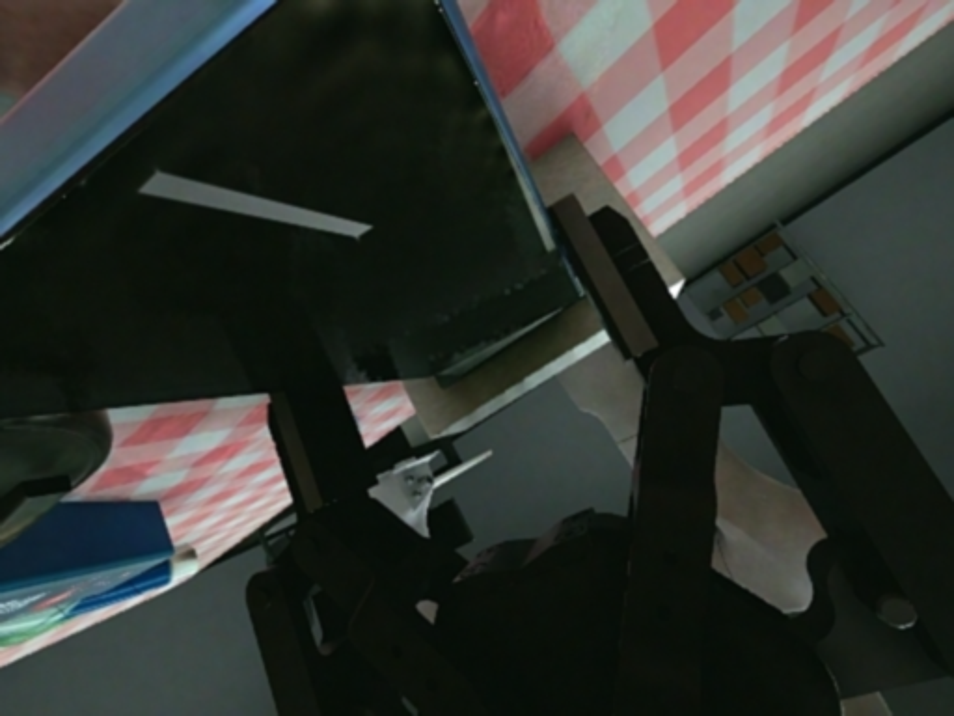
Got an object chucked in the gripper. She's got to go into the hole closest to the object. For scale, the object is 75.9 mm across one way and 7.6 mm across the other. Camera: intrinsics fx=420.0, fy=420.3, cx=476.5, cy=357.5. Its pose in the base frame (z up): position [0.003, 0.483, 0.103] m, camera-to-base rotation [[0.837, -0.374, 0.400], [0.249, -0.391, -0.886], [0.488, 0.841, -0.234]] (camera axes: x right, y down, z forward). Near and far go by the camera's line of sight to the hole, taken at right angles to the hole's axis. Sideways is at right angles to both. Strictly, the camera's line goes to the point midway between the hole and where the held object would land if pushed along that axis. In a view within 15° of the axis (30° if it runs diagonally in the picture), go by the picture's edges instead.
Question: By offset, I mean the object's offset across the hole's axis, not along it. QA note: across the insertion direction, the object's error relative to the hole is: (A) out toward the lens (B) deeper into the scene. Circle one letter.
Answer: B

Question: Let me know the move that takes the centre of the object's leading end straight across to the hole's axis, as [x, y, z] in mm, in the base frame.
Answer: [1.3, 1.0, 3.1]

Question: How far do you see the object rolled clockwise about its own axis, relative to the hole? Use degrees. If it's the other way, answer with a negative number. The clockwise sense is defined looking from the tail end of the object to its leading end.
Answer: 6

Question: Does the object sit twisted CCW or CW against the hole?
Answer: It sits twisted 6° CW.

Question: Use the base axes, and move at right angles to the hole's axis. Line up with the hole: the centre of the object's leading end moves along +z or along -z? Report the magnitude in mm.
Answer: 3.1 mm +z

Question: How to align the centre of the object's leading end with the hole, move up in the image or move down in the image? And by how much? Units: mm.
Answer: 0.4 mm down

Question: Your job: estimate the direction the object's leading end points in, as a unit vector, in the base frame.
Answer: [0.63, -0.77, -0.08]

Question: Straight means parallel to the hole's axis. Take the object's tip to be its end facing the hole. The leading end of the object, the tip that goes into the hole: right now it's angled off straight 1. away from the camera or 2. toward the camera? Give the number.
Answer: 1

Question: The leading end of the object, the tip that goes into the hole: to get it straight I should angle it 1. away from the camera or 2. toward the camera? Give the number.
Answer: 2

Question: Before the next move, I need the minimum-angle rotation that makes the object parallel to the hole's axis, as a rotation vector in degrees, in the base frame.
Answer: [-4, -3, 0]

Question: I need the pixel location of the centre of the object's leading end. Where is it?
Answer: [500, 331]

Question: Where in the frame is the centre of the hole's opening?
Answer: [507, 336]

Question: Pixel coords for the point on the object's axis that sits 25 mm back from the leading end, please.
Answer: [484, 327]

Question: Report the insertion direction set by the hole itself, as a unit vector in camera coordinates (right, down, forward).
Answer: [0.33, 0.07, 0.94]

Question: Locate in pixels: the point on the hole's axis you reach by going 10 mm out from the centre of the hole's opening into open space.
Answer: [501, 333]

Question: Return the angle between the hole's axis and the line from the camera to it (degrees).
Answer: 17

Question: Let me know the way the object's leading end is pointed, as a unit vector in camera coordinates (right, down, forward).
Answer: [0.30, 0.00, 0.96]

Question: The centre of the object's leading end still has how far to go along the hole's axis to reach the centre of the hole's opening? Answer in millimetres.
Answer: Hard to tell at this size: about 0 to 16 mm. A closer look would help.

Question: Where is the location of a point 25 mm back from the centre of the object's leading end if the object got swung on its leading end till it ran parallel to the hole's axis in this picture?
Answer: [481, 323]

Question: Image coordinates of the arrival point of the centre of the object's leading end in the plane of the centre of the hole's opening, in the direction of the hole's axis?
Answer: [500, 332]
